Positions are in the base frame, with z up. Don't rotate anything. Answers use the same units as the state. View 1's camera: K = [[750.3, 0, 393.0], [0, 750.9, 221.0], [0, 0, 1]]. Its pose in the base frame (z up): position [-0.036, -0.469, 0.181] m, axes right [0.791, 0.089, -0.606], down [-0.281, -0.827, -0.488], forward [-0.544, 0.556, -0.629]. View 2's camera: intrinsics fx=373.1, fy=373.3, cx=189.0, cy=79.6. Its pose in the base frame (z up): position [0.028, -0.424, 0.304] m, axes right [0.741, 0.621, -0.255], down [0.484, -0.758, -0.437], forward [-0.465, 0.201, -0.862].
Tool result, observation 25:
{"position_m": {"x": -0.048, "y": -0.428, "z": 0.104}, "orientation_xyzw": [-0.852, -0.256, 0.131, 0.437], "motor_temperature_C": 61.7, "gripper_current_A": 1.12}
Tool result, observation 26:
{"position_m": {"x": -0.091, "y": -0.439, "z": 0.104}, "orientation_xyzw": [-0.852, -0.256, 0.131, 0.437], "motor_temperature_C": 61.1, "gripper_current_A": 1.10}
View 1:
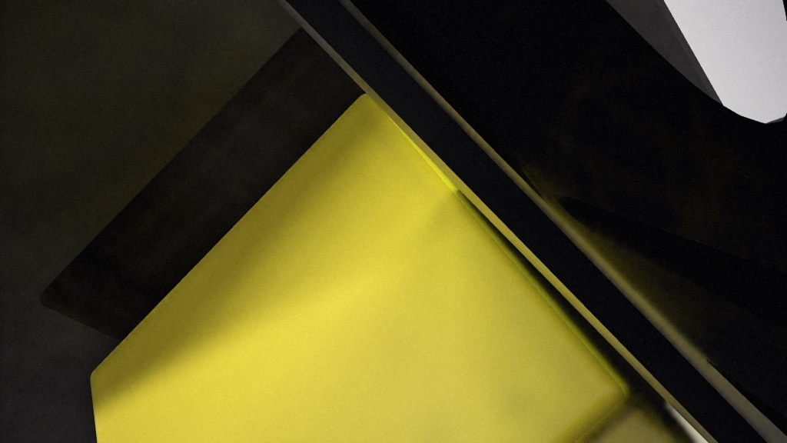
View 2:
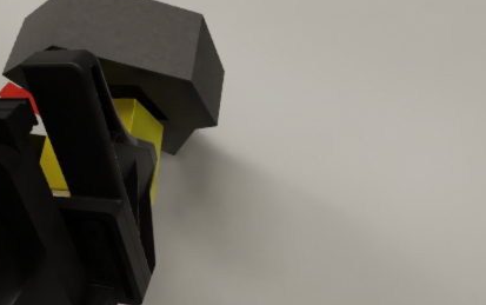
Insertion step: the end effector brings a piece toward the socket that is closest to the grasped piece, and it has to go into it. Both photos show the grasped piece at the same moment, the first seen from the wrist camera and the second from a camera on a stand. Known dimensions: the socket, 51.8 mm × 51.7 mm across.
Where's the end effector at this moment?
{"x": -0.091, "y": -0.439, "z": 0.104}
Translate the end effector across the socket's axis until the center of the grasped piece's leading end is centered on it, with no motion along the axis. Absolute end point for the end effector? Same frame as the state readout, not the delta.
{"x": -0.088, "y": -0.437, "z": 0.112}
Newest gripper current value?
1.10 A
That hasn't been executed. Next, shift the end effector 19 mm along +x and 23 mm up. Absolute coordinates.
{"x": -0.072, "y": -0.439, "z": 0.127}
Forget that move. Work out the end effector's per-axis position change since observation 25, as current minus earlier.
{"x": -0.043, "y": -0.011, "z": 0.000}
